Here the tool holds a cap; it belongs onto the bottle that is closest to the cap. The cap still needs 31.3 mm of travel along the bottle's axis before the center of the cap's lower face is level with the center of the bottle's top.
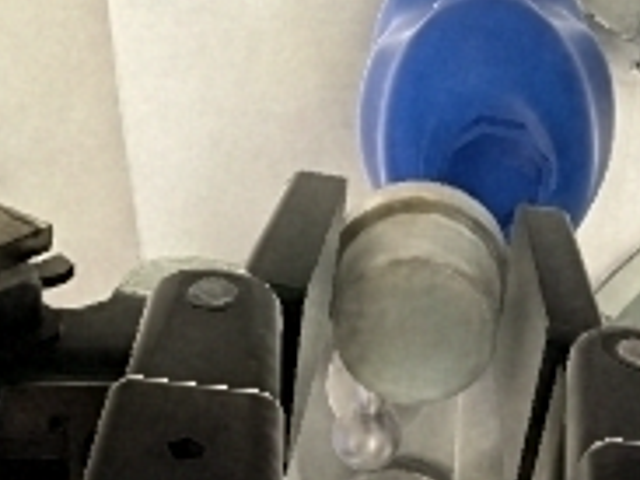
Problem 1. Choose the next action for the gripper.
Move the cap 11.1 mm right and 3.8 mm to the near side. Then push it straight on.
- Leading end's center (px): (418, 267)
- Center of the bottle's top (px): (493, 182)
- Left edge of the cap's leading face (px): (328, 266)
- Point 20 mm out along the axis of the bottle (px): (497, 217)
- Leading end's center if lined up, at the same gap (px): (500, 241)
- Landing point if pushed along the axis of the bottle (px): (426, 203)
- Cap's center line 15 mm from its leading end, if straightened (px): (413, 307)
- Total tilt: 1 degree
